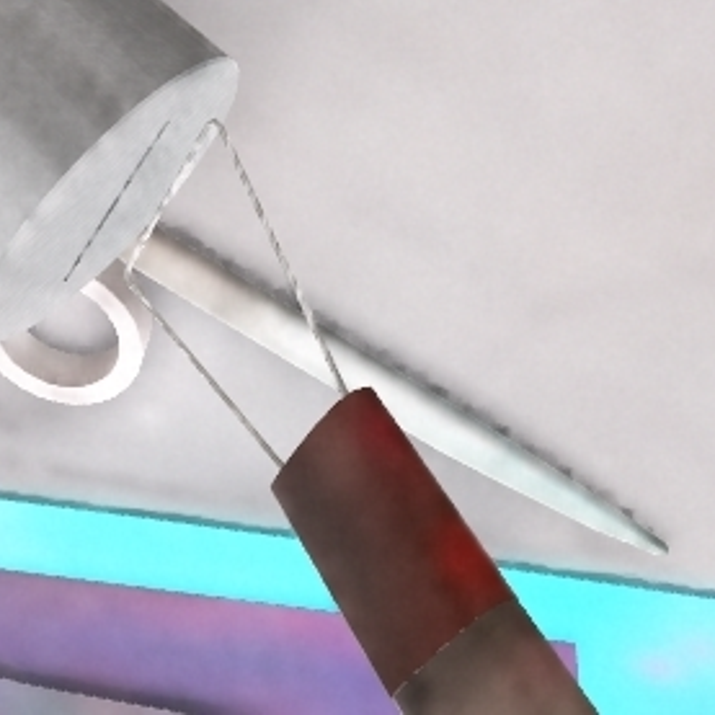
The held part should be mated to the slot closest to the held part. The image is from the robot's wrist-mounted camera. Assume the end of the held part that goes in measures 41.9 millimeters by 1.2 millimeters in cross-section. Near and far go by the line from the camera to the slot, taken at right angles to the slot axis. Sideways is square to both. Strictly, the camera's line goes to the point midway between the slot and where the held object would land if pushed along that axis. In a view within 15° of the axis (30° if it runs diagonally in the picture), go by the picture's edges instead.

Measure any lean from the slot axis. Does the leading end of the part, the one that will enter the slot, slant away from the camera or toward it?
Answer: away

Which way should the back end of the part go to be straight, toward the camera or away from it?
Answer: Away from the camera, by 19°.

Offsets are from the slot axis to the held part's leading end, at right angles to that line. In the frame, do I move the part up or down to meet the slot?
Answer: down

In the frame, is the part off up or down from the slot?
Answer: up

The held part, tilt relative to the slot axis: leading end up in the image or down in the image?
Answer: up

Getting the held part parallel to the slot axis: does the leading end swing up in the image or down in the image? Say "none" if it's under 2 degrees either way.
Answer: down

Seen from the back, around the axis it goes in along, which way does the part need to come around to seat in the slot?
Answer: Clockwise

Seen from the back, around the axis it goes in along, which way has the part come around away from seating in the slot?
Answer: Counterclockwise

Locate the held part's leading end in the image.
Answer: (164, 196)

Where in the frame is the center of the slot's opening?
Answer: (113, 205)

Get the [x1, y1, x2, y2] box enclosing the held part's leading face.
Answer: [121, 114, 213, 270]

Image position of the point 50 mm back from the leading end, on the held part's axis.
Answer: (326, 449)

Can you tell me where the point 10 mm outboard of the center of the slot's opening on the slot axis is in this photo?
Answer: (153, 244)

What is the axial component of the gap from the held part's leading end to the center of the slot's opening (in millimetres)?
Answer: 6.1 mm

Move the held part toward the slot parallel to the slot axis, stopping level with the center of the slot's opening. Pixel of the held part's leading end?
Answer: (140, 173)
